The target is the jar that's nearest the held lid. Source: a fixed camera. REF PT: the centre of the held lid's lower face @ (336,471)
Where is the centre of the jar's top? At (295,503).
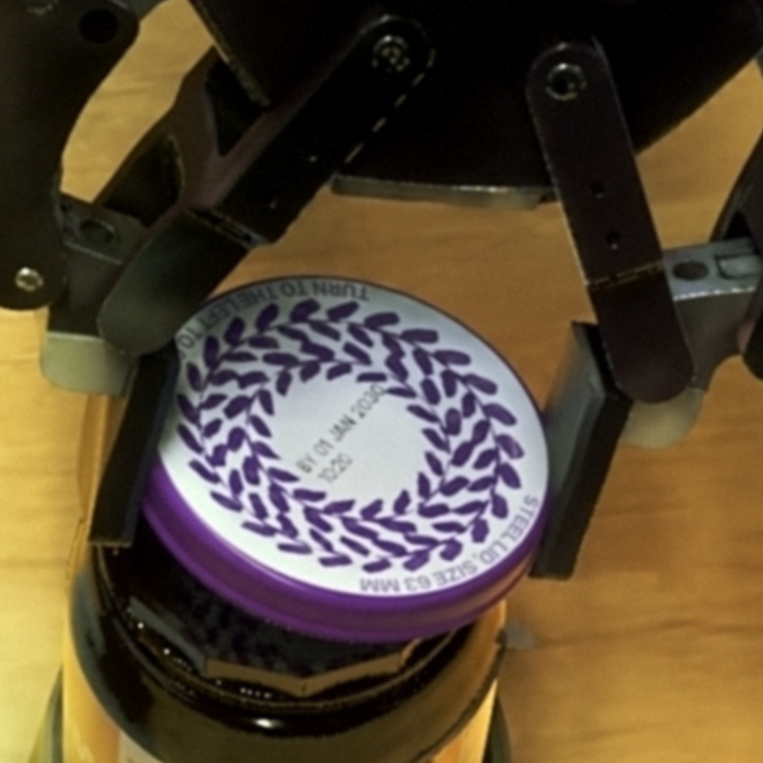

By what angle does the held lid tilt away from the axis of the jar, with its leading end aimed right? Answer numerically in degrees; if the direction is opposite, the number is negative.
-9
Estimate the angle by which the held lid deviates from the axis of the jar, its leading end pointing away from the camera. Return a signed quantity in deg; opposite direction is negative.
-14
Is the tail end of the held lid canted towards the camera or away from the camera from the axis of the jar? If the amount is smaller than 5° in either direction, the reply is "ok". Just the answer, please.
away
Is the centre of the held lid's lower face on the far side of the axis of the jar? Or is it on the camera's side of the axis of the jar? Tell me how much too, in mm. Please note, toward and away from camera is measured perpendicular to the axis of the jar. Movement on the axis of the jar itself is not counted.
1.1 mm to the camera's side
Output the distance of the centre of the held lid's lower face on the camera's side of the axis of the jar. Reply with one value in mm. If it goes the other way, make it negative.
1.1
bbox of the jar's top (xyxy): [104, 334, 486, 677]
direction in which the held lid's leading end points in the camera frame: [-0.21, 0.63, 0.75]
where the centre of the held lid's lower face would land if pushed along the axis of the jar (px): (331,513)
